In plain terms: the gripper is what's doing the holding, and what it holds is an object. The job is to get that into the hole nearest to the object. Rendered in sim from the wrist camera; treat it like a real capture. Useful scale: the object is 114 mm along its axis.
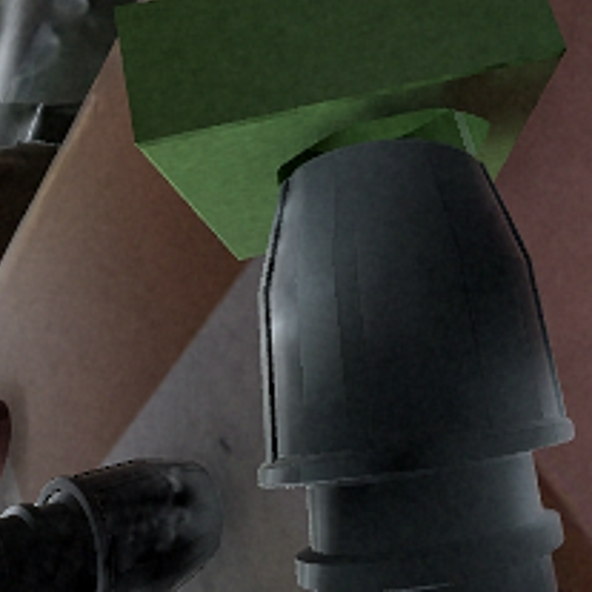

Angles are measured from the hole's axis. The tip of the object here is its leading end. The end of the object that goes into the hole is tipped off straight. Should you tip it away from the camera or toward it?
toward
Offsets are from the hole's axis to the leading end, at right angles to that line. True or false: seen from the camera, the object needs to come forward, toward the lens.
False
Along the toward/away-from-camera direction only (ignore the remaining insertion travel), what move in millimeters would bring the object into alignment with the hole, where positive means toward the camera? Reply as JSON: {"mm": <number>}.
{"mm": -9.7}
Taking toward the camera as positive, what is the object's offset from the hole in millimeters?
9.7 mm
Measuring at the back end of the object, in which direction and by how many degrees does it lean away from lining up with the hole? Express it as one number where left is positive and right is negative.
+7°
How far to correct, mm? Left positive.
-1.3 mm
